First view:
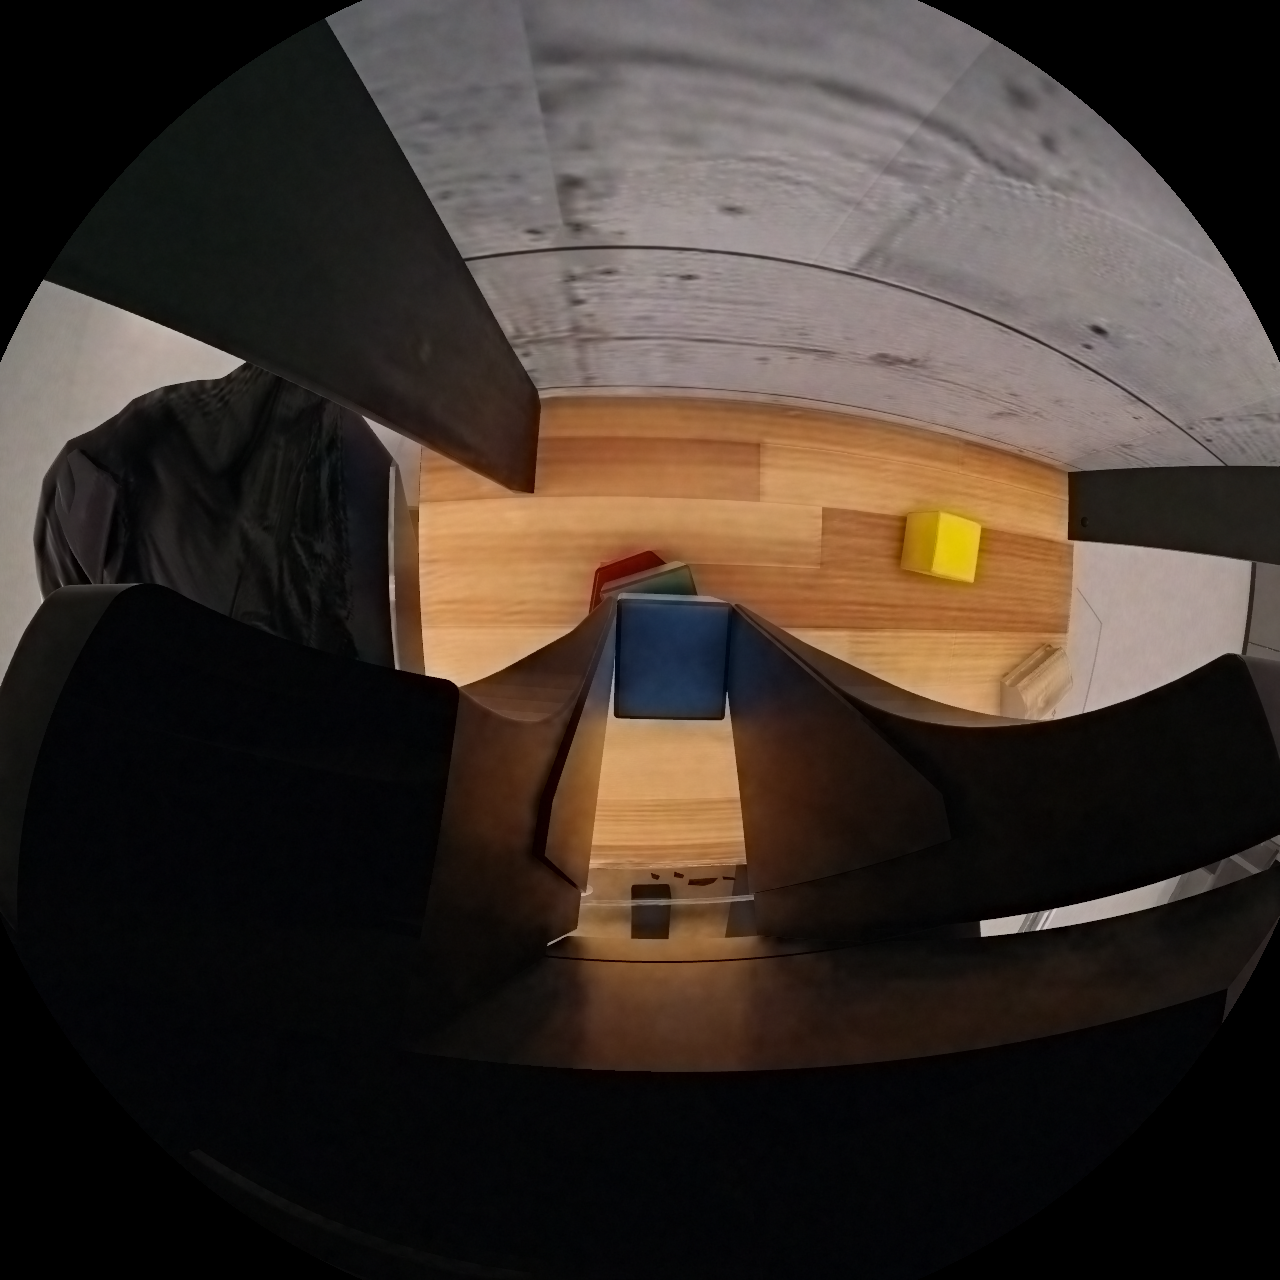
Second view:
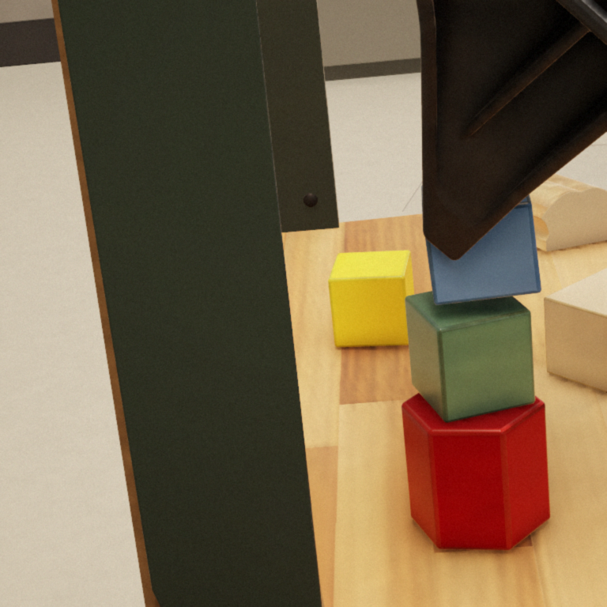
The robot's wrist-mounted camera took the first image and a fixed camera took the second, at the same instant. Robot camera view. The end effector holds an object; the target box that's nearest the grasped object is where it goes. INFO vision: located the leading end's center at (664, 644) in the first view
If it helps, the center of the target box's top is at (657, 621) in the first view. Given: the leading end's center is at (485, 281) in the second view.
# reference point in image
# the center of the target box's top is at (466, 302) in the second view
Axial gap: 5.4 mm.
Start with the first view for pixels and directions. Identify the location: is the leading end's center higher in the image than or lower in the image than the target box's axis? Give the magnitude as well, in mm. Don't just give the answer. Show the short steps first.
Leading end at (664, 644), target box at (657, 621)
Gap along the axis ≈ 5.4 mm
Pushed straight on, it lands at (662, 640)
Its miss has a component of 19.1 px down in the image
Scale that way ≈ 3.15 px/mm
Offset = 19.1 / 3.15 = 6.1 mm
Final answer: lower, 6.1 mm

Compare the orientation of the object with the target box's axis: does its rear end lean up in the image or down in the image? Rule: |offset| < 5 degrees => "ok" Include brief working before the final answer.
Leading end at (664, 644)
20 mm back along its center line: (670, 656)
If it were straight, that would be at (670, 660)
The difference has a component of 4.0 px up in the image
At about 3.71 px/mm, that's 4.0 / 3.71 = 1.1 mm
Its rear end leans asin(1.1 / 20) = 3° that way, so its leading end points down in the image
Final answer: ok

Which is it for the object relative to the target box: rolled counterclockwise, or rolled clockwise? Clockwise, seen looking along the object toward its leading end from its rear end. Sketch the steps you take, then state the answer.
Across its leading end, its midline runs from (616, 643) to (710, 646)
Matched to the target box, that would run from (619, 658) to (709, 630)
So it's rolled about 19° clockwise
Final answer: clockwise

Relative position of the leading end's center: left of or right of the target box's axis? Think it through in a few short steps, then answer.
Leading end at (664, 644), target box at (657, 621)
Gap along the axis ≈ 5.4 mm
Pushed straight on, it lands at (662, 640)
Its miss has a component of 5.4 px right
Scale that way ≈ 3.2 px/mm
Offset = 5.4 / 3.2 = 1.7 mm
Final answer: right
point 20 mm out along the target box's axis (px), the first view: (662, 634)
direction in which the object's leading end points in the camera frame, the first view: [-0.03, -0.15, 0.99]
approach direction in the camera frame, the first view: [-0.03, -0.21, 0.98]
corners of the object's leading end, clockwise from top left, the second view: (432, 269), (534, 257), (542, 294), (434, 307)
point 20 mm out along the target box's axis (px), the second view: (462, 238)
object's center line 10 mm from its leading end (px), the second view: (481, 249)
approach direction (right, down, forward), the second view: [0.10, 0.92, 0.38]
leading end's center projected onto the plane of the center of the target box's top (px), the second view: (486, 298)

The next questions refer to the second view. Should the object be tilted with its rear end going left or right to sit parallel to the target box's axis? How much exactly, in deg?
right, 3 degrees

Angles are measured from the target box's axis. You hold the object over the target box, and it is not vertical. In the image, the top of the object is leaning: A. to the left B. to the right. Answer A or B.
A
